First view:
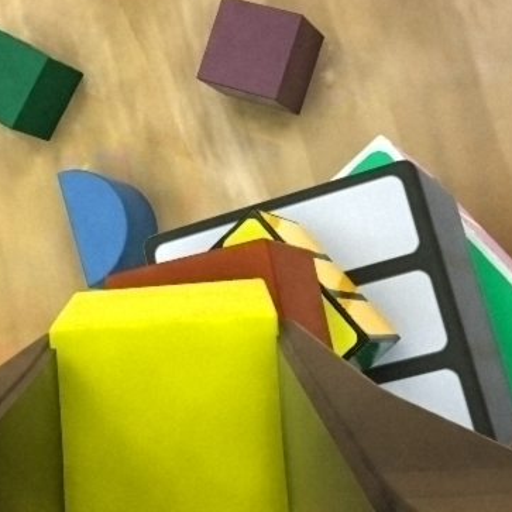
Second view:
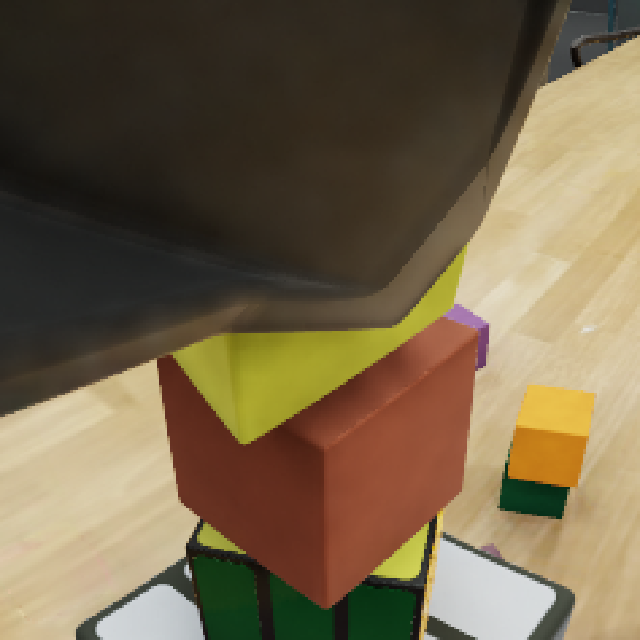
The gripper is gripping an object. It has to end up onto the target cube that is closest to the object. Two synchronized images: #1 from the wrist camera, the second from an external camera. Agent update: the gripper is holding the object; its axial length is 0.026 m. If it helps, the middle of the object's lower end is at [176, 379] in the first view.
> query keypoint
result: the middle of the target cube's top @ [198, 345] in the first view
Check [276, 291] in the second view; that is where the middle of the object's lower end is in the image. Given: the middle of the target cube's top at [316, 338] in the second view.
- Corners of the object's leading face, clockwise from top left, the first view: [73, 291], [264, 277], [279, 466], [89, 479]
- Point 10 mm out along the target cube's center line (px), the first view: [172, 346]
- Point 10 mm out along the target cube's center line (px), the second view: [314, 257]
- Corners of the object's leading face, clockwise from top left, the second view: [107, 267], [301, 171], [455, 309], [243, 449]
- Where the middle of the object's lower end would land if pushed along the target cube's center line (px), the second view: [279, 349]
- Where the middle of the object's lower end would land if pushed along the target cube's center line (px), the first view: [195, 377]

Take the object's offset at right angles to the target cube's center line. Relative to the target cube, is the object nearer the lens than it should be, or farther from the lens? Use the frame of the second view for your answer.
Nearer

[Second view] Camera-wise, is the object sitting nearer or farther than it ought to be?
nearer

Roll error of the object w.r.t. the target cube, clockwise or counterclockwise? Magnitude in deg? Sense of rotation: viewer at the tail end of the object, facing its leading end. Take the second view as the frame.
9° clockwise

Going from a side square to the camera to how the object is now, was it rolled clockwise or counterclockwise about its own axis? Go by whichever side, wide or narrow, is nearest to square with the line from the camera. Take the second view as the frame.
Counterclockwise

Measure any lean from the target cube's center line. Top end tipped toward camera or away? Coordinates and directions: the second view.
toward

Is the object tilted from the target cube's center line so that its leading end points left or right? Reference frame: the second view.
Left

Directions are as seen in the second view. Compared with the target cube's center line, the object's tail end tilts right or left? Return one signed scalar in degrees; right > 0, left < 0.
+2

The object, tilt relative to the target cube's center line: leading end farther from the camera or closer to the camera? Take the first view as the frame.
Farther

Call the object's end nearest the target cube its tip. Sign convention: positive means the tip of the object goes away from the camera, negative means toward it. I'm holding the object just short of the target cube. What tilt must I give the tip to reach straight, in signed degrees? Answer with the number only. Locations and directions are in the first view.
-19
